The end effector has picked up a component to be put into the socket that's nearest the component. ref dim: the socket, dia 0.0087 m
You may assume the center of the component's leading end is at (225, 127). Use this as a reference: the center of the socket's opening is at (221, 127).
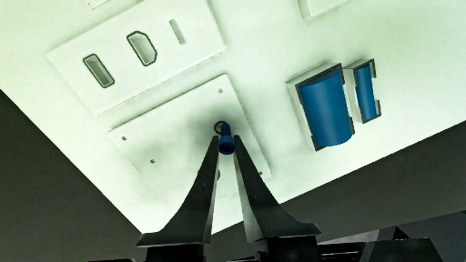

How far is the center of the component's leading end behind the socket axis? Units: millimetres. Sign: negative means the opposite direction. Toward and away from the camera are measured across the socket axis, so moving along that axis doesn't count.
-0.7
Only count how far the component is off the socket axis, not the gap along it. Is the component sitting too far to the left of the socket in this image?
No
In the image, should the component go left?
Yes
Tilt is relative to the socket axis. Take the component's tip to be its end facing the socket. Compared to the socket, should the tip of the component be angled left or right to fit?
Left.
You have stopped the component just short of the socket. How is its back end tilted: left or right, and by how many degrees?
Left, 5°
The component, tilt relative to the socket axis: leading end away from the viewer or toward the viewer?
Toward
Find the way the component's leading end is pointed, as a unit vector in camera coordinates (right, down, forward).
[-0.07, -0.56, 0.82]
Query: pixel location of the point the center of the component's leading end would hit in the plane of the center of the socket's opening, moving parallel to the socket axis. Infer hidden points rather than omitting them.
(225, 126)
